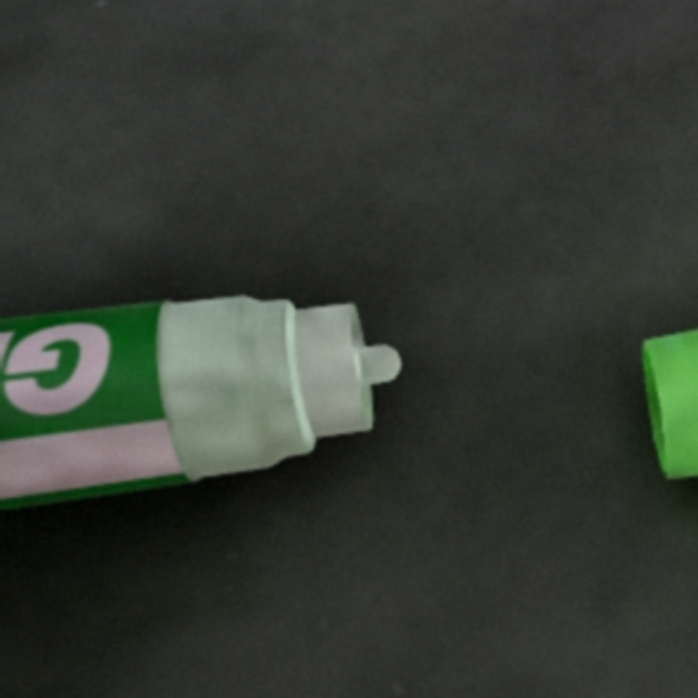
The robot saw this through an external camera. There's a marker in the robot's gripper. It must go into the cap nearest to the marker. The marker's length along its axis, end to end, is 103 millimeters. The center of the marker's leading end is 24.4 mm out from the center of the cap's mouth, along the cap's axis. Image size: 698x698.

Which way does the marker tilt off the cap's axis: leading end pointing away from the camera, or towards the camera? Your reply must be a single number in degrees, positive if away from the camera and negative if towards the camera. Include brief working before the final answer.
If it were straight, the marker would be seen about 95° from end-on
It's seen about 94° from end-on
Its tail end leans 95 - 94 = 1° towards the camera, so its leading end points away from the camera
So: 1
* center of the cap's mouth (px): (655, 409)
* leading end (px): (401, 361)
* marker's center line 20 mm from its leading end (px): (182, 389)
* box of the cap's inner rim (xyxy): [643, 347, 666, 472]
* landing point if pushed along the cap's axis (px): (643, 326)
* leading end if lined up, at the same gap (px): (417, 448)
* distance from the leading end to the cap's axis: 9.2 mm
